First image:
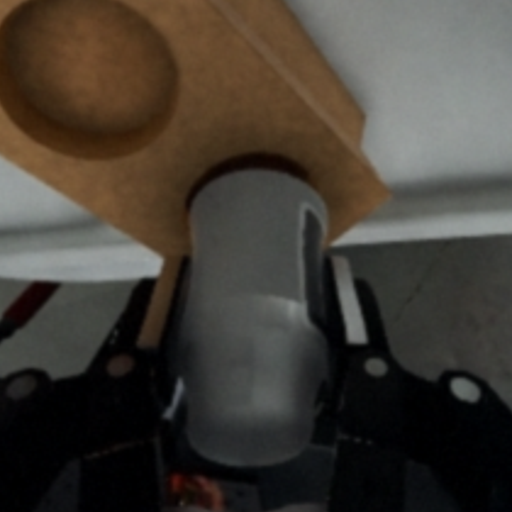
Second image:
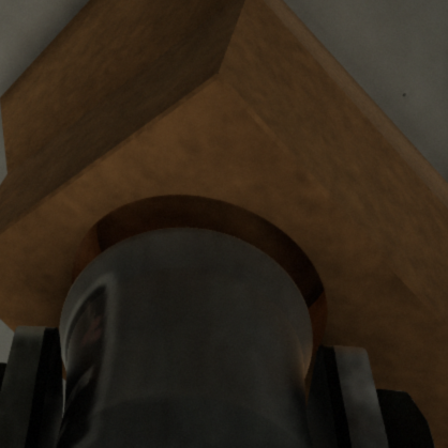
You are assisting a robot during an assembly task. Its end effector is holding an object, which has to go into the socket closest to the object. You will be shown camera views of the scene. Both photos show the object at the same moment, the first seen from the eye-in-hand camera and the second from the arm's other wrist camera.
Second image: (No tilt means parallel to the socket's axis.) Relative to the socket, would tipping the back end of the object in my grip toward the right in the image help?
No

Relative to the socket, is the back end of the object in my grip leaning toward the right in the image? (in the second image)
Yes

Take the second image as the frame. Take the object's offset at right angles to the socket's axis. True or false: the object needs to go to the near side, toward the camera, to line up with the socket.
True

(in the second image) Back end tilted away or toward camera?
toward

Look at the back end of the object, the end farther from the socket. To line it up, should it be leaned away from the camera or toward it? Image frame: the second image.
Away

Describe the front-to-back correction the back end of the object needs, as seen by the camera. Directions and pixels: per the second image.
Leaning away from the camera
